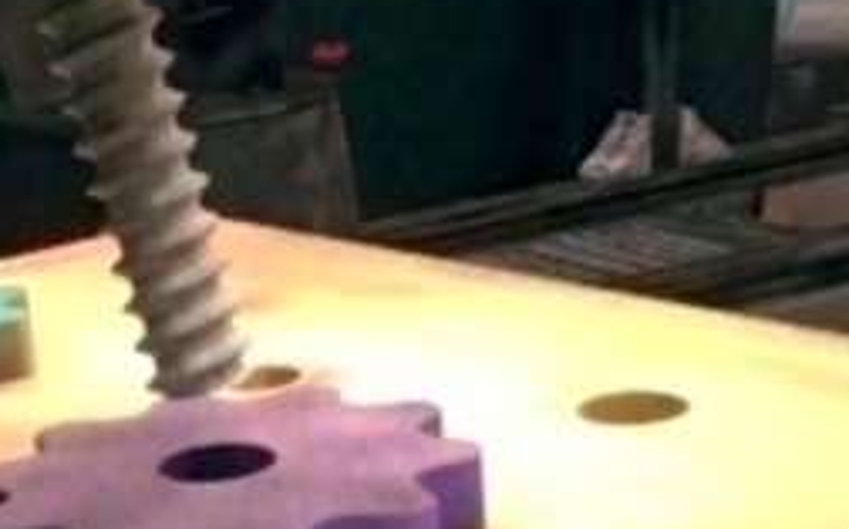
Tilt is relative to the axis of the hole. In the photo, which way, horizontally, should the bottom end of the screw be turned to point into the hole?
Left
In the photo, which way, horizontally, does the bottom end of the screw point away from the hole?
Right
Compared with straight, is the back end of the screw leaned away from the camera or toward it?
Away from the camera
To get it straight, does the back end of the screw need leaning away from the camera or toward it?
Toward the camera
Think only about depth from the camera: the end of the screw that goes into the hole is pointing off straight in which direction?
Toward the camera
